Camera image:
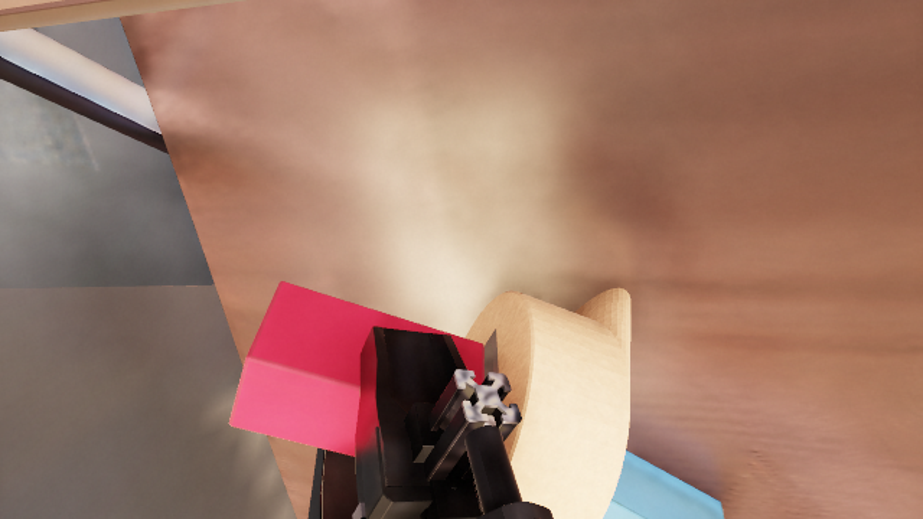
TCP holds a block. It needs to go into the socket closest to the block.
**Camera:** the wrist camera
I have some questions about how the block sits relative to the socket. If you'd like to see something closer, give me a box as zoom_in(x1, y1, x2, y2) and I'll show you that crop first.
zoom_in(140, 99, 560, 519)
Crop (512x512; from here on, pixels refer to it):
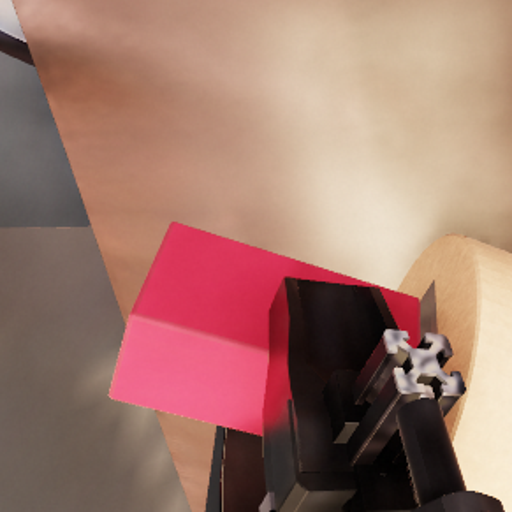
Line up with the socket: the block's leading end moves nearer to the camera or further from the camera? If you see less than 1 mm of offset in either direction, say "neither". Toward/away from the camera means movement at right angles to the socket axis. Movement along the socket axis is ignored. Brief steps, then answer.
Leading end at (396, 379), socket at (404, 375)
Gap along the axis ≈ 4.2 mm
Pushed straight in, it lands at (413, 384)
Its miss has a component of 10.5 px nearer to the camera
Scale that way ≈ 1.36 px/mm
Offset = 10.5 / 1.36 = 7.7 mm
Answer: Further
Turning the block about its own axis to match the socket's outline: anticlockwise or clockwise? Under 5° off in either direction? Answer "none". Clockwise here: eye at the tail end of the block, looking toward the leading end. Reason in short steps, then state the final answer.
Across its leading end, its midline runs from (396, 432) to (397, 334)
Matched to the socket, that would run from (397, 431) to (396, 335)
So it's rolled about 2° clockwise
Answer: none
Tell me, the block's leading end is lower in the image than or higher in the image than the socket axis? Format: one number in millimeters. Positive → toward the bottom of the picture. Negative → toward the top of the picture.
1.5
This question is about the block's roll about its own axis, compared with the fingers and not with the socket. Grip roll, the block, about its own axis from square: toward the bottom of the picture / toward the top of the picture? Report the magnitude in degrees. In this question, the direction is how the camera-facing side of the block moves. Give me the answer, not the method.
Down, 2°
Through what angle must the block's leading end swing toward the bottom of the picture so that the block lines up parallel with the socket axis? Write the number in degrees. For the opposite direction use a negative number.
1
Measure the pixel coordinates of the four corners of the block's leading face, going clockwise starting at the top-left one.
(421, 297), (424, 396), (371, 465), (375, 367)
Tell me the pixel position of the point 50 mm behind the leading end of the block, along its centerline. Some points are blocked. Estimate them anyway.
(186, 320)
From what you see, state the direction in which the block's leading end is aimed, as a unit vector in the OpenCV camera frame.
[0.92, 0.32, 0.23]
